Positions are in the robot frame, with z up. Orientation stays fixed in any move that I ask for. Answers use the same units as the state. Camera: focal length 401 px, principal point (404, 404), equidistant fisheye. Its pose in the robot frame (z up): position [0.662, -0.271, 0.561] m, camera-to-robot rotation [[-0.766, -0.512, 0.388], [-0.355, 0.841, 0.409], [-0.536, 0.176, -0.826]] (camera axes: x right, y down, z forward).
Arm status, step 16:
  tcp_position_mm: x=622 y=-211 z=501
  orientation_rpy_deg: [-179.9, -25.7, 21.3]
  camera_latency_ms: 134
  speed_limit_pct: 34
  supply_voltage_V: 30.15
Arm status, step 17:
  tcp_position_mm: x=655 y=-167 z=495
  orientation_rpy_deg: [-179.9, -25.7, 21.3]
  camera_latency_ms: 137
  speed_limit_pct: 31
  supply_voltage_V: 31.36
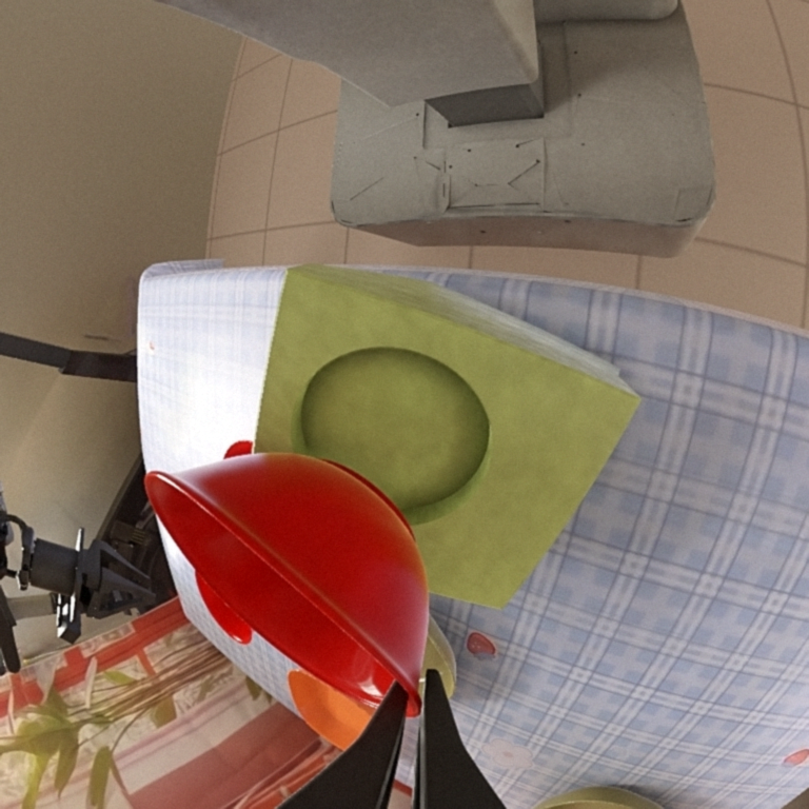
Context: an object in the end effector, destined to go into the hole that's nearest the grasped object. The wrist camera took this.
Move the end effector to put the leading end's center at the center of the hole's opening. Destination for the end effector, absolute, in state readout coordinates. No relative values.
x=662 y=-188 z=474
